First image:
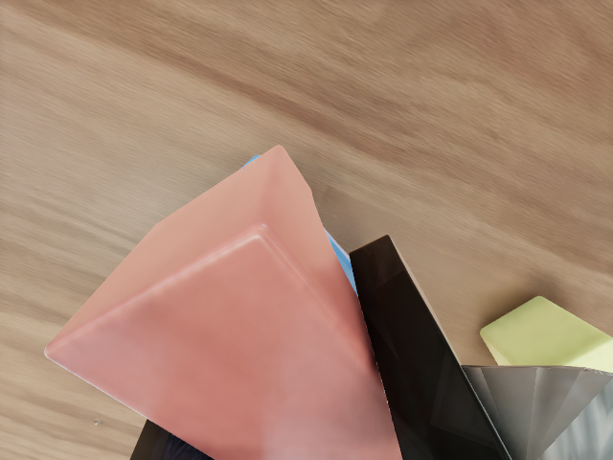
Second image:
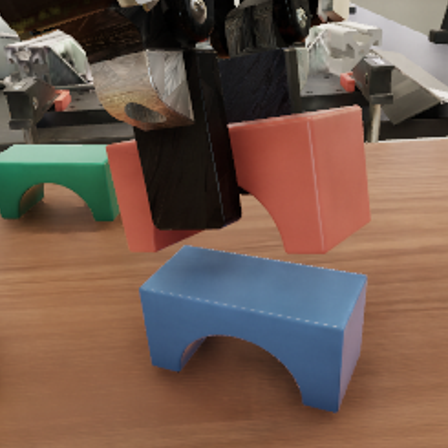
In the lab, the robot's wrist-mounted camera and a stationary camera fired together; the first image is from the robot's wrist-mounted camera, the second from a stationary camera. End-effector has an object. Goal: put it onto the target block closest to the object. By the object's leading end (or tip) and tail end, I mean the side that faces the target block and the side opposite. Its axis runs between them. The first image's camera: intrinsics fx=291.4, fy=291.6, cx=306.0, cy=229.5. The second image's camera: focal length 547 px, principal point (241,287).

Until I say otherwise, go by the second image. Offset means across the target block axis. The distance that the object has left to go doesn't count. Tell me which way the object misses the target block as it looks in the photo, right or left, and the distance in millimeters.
Left, 1.4 millimeters
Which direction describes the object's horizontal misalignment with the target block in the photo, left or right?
Left
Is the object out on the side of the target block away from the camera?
No
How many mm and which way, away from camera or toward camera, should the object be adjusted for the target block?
2.8 mm away from the camera.
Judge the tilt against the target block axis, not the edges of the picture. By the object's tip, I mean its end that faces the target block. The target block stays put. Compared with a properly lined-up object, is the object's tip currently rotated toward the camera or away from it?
The tip is rotated 14° toward the camera.
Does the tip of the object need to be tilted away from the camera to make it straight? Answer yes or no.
yes
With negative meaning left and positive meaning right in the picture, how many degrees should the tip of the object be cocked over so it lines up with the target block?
-6°
